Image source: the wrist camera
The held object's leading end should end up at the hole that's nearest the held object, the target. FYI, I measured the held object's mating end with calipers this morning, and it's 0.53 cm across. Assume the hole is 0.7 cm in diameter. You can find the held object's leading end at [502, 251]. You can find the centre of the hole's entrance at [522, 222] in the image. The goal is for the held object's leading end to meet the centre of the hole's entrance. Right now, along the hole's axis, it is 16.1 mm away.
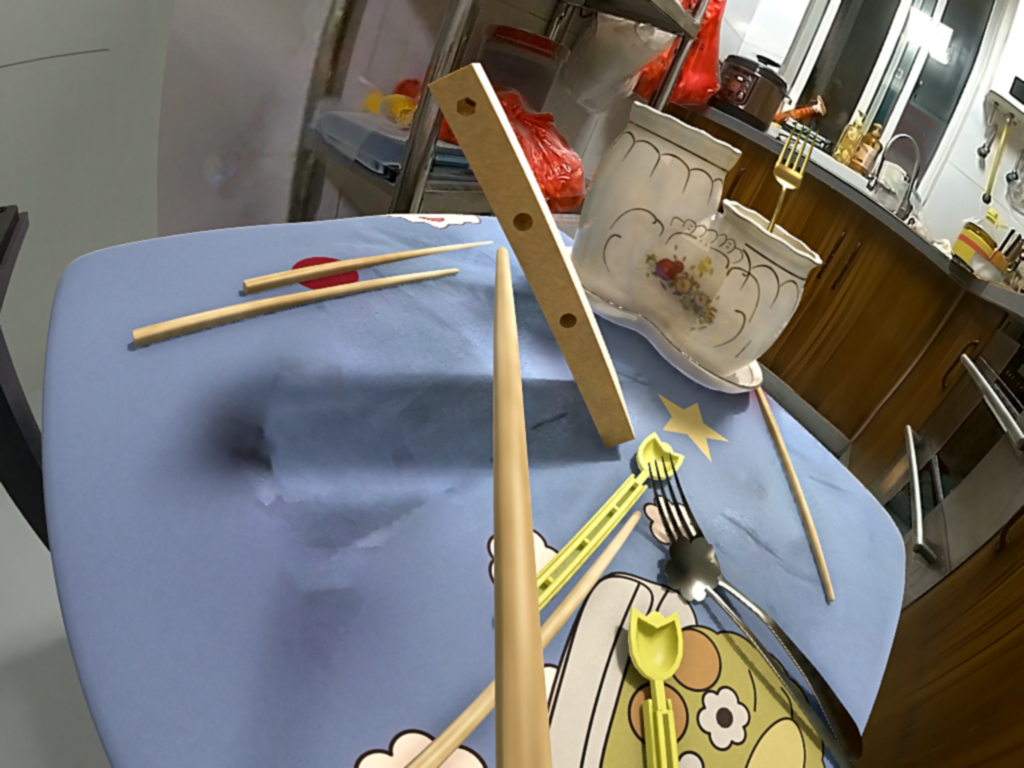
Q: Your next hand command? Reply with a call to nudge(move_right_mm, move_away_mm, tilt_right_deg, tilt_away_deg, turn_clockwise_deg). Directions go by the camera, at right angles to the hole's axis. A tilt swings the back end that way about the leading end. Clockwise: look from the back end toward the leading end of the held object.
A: nudge(7.7, -4.2, -1, -1, 0)
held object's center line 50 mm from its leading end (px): [505, 333]
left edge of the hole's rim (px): [513, 222]
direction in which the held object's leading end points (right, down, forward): [-0.03, -0.64, 0.77]
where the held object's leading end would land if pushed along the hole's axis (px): [502, 234]
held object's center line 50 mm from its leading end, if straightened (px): [502, 332]
